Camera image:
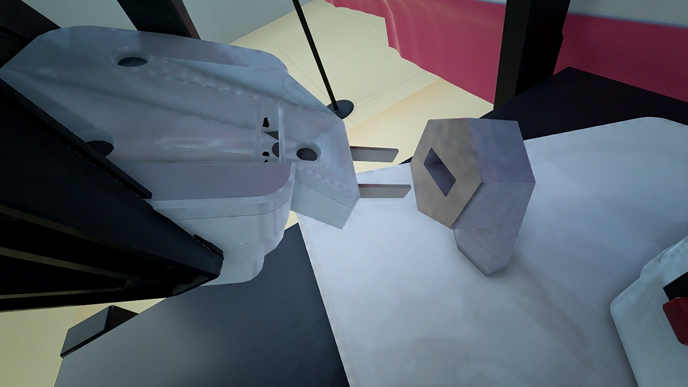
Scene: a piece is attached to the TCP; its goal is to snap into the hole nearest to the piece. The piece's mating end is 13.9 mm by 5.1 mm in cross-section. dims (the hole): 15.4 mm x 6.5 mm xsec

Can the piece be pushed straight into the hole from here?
No. Turn the piece 13.2 degrees counterclockwise, as seen from its rear end. Then slide it straight in.
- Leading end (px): [401, 172]
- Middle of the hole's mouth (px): [438, 171]
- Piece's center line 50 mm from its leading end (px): [203, 166]
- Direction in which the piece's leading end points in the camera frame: [0.96, 0.00, 0.29]
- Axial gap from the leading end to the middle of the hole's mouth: 12 mm
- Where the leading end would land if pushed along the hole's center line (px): [437, 172]
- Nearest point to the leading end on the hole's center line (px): [401, 171]
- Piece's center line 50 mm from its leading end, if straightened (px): [204, 172]
